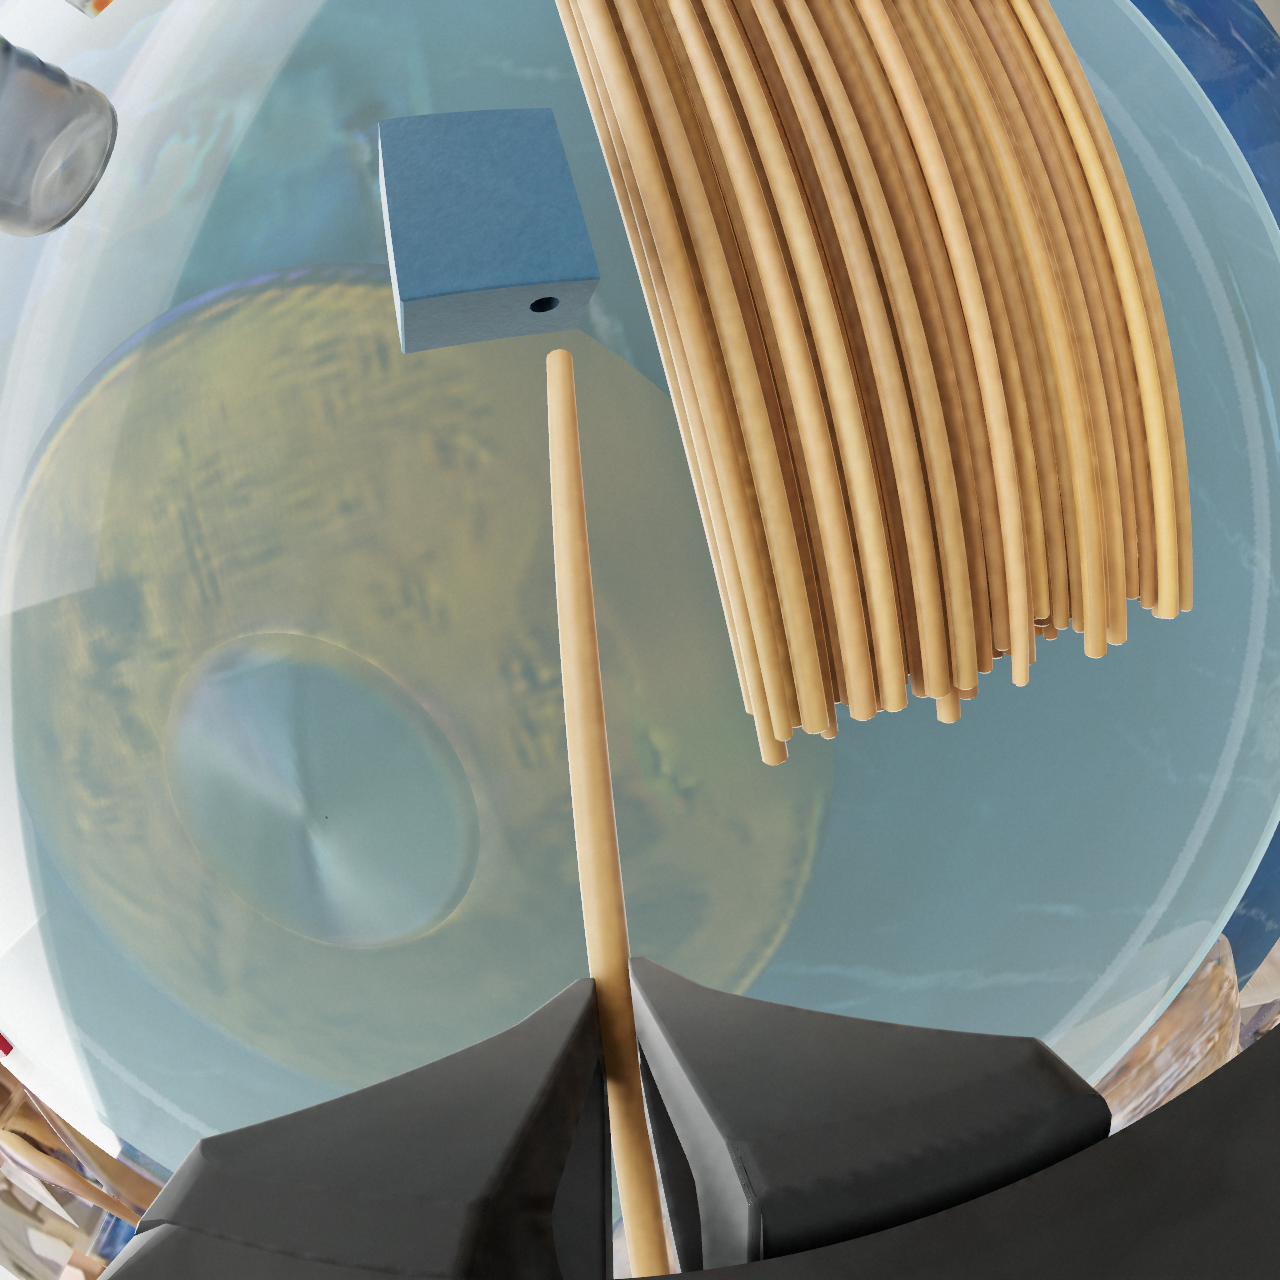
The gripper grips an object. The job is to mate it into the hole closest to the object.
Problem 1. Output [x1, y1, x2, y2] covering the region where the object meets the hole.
[410, 200, 720, 510]
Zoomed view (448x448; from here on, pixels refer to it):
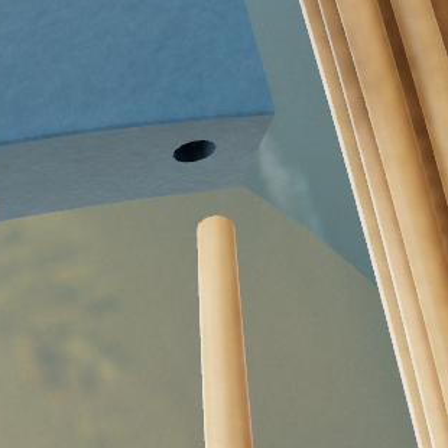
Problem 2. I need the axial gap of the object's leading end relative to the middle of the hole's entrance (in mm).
14.7
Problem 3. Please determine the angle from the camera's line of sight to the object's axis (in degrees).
49
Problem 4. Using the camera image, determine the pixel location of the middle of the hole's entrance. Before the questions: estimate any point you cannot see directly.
(194, 151)
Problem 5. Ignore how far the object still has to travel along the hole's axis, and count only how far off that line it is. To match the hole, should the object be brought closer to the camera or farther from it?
Farther
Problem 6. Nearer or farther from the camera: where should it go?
farther
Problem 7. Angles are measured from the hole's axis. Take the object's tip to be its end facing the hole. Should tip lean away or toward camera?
toward
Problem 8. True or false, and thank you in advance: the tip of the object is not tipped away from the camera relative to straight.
False
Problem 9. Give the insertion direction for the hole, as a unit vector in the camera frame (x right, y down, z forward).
[-0.24, -0.97, -0.04]
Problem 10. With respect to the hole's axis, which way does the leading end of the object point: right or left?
Right
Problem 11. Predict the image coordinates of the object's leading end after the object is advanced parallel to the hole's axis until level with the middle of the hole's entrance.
(194, 138)
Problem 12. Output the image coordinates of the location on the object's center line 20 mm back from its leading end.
(222, 338)
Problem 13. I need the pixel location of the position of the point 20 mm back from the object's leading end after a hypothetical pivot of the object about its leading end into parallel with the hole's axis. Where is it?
(247, 352)
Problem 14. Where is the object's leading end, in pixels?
(215, 223)
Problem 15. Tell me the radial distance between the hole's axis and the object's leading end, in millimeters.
4.1
